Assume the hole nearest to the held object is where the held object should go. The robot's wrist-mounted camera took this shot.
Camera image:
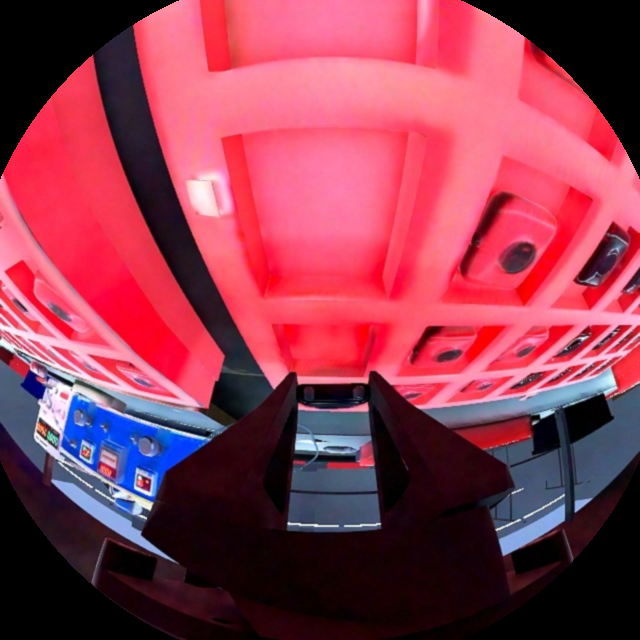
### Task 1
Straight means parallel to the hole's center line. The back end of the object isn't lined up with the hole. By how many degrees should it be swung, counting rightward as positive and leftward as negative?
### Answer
-2.3°
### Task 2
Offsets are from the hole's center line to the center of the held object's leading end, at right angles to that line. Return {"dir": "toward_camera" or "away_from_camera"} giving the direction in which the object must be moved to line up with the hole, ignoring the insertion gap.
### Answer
{"dir": "toward_camera"}
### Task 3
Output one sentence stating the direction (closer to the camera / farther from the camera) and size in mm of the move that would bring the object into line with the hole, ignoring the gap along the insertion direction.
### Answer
Move it 2.2 mm closer to the camera.
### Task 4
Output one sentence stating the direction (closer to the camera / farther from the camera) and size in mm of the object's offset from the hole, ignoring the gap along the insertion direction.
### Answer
The object is 2.2 mm farther from the camera.
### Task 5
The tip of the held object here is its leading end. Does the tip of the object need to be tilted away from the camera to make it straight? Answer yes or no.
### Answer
yes
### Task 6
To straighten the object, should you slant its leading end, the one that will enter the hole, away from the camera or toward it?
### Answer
away
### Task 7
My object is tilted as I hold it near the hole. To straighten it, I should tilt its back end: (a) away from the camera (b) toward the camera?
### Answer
b
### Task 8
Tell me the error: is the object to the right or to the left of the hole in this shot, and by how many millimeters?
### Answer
To the right, 4.0 millimeters
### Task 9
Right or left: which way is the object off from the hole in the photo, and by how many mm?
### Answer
Right, 4.0 mm
